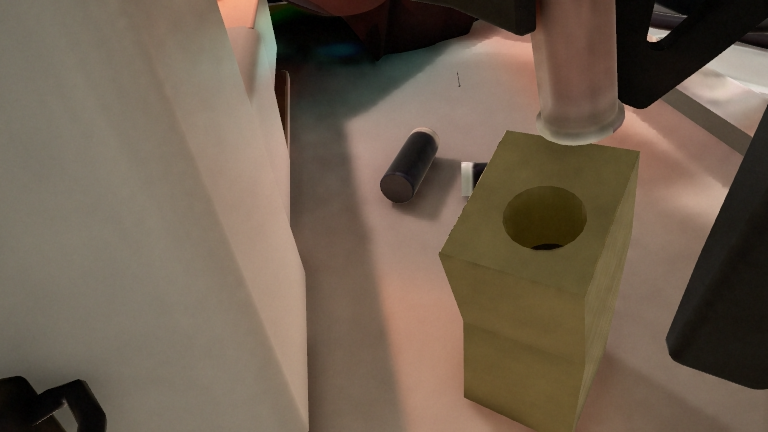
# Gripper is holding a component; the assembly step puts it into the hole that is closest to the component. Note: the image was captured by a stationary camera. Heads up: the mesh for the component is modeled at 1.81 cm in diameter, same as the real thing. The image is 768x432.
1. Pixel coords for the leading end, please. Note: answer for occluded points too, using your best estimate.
(579,122)
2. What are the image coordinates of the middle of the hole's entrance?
(543,216)
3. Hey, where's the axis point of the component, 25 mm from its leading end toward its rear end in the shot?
(570,13)
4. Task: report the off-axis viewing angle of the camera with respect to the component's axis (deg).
55.6°
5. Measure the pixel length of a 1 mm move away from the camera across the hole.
3.1
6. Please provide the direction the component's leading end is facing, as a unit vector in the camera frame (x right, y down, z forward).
[0.29, 0.72, 0.63]
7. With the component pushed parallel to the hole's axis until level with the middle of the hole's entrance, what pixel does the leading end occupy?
(580,194)
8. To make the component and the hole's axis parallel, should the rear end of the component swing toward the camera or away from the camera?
Toward
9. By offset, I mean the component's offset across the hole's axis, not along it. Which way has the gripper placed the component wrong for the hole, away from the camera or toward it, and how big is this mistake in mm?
Away from the camera, 7 mm.
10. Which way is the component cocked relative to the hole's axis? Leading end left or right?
Right
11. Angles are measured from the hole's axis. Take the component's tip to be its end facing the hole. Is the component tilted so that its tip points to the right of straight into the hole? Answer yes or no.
yes
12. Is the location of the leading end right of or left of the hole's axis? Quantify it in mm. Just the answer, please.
Right, 9 mm
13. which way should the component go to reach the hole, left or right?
left
